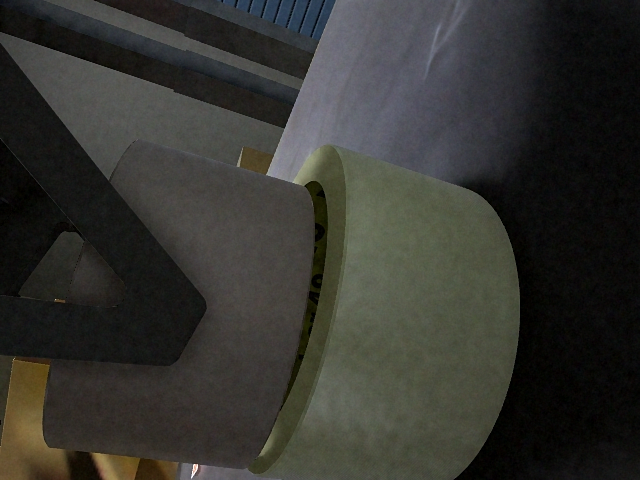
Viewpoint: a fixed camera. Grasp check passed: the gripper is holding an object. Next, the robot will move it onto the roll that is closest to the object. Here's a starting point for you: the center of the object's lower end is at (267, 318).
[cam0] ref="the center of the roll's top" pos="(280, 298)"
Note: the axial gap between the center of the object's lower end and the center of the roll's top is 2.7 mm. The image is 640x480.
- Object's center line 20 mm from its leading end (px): (203, 304)
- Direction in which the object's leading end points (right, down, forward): [0.93, 0.24, 0.27]
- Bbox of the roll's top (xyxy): [237, 143, 347, 476]
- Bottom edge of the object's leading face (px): (235, 460)
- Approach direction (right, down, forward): [0.93, 0.25, 0.28]
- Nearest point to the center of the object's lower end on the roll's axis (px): (272, 296)

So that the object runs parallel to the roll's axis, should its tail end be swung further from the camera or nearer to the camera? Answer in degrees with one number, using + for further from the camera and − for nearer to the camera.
-1

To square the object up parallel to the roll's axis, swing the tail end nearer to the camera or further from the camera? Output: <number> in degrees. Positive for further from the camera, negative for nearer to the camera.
-1
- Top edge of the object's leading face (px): (296, 189)

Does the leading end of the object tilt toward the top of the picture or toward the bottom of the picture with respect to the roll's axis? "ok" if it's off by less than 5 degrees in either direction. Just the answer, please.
ok
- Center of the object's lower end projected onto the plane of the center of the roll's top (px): (276, 319)
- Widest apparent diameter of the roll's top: 340 px
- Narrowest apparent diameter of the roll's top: 82 px
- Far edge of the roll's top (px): (253, 295)

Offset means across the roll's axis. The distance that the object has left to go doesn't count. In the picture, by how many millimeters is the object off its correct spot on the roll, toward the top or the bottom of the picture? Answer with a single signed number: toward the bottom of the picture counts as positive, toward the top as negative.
+6.8 mm
